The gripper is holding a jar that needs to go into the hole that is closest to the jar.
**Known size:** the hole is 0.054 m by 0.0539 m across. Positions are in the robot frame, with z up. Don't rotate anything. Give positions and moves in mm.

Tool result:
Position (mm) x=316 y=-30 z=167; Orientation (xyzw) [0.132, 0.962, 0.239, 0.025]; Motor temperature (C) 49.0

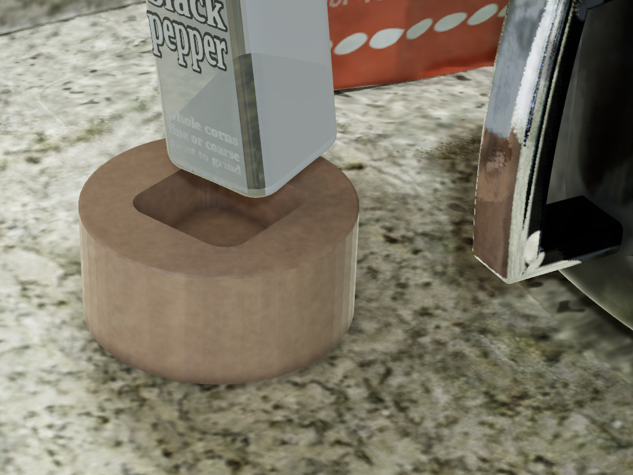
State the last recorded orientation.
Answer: [0.132, 0.962, 0.239, 0.025]

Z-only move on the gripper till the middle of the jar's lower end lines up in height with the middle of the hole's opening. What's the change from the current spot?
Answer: x=0 y=0 z=-18
